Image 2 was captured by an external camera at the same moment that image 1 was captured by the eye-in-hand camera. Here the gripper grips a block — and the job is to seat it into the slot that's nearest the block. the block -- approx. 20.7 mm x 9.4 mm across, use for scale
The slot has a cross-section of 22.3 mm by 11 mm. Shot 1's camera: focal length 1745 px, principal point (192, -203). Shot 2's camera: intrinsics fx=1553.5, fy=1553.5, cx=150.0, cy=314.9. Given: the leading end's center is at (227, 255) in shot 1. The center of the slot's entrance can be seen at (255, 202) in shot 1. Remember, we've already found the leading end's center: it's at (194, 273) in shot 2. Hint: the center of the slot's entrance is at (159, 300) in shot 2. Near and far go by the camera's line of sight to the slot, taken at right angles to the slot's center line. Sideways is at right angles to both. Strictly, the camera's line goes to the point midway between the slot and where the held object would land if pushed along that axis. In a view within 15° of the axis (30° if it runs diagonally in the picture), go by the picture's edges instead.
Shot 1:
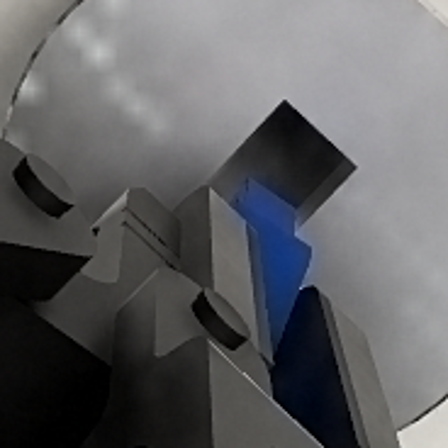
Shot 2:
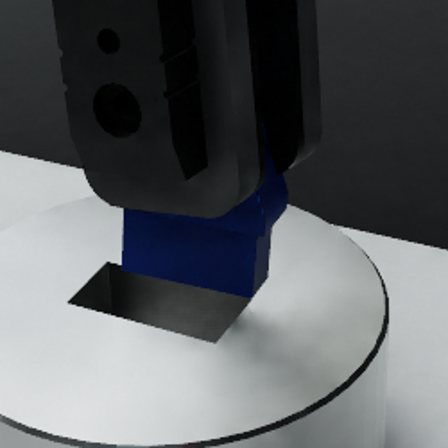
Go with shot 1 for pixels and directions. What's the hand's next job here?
Tilt the block's tail end 7° left and 4° toward the camera, pivoting on its leading end. Twist it 7° clockwise, as seen from its tail end. Move the block 5 mm toward the camera. Then push it straight in.
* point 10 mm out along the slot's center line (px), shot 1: (240, 232)
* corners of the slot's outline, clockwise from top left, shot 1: (284, 99), (358, 167), (226, 304), (154, 236)
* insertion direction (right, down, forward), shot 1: [0.19, -0.09, 0.98]
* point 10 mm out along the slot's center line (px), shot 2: (154, 237)
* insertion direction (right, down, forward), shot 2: [0.06, 0.82, 0.58]
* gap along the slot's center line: 5 mm
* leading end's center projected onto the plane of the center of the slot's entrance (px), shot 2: (196, 304)
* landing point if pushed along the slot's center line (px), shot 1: (234, 240)
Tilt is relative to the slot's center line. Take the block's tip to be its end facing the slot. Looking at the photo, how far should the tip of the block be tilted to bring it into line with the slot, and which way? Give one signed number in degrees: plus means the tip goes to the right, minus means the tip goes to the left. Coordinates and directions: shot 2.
5°
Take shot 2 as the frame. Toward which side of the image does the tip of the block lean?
Left
